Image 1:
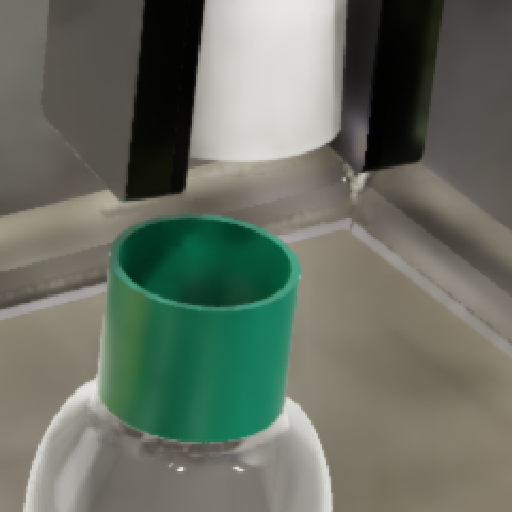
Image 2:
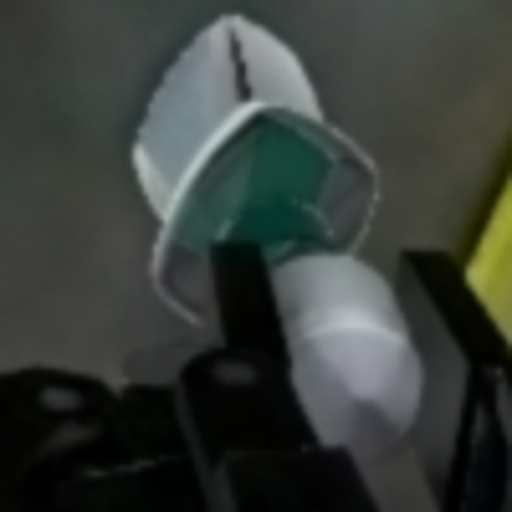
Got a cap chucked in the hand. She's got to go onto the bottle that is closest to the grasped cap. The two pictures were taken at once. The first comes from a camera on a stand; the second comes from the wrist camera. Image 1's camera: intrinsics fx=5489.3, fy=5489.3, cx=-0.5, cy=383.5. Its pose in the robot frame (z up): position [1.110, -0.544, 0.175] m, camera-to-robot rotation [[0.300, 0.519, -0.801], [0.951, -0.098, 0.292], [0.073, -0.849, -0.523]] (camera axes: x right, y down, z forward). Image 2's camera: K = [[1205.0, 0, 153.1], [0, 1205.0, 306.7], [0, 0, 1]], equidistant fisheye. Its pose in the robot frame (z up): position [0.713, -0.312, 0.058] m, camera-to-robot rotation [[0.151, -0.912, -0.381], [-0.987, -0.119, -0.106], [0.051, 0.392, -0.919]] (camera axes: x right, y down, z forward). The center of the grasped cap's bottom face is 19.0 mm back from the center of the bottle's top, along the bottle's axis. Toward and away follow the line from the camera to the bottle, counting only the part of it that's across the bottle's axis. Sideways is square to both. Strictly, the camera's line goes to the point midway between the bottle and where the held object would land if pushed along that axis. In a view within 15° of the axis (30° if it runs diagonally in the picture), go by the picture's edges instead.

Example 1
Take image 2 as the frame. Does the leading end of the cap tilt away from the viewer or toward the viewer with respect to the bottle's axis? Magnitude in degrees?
7 deg toward
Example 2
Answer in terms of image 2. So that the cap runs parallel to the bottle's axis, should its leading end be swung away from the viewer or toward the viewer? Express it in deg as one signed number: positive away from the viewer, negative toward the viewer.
+7
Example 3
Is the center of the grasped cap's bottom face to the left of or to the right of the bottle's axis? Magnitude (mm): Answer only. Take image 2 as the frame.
1.9 mm right
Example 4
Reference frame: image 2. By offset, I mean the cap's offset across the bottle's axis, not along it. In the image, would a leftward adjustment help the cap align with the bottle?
Yes
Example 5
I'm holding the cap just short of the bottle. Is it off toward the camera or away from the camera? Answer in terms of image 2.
It's off toward the camera.
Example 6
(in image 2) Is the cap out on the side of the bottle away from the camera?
No
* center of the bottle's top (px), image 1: (204, 261)
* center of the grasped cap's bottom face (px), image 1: (231, 119)
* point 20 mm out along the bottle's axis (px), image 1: (222, 95)
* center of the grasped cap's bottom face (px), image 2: (318, 324)
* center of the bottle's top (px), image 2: (292, 294)
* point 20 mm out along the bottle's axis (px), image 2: (314, 348)
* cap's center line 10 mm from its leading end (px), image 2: (331, 362)
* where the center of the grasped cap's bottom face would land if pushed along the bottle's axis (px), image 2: (297, 275)
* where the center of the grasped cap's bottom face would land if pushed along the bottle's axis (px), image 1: (213, 277)
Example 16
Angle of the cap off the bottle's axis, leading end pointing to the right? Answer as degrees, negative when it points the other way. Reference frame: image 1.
+4
